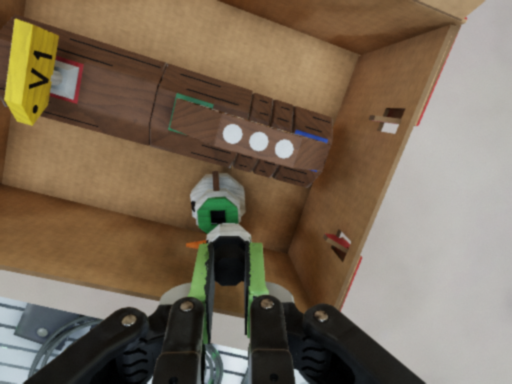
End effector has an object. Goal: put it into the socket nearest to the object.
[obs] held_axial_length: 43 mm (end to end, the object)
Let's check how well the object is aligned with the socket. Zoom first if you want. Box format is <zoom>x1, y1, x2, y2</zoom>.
<zoom>190, 180, 290, 280</zoom>
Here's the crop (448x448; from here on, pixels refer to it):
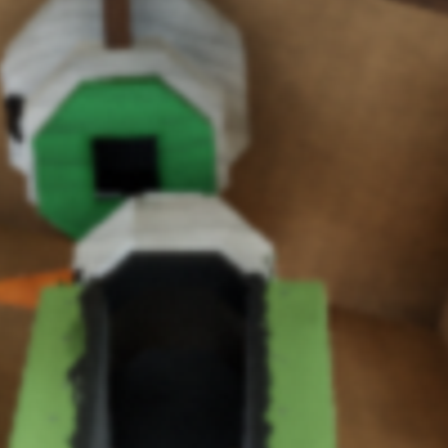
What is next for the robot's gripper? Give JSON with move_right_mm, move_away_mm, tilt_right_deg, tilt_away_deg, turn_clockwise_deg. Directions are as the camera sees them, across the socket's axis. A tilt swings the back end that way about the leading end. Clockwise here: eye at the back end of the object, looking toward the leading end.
{"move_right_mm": -6.2, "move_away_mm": -3.3, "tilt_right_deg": 1, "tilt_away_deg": -9, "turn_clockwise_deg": -5}
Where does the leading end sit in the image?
(172, 209)
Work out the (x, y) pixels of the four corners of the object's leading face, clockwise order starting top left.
(148, 187), (198, 187), (197, 230), (147, 230)
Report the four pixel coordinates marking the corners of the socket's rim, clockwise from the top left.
(85, 138), (160, 132), (165, 202), (91, 208)
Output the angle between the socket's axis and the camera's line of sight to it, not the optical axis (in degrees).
20 degrees
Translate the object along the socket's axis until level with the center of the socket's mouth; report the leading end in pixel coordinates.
(171, 192)
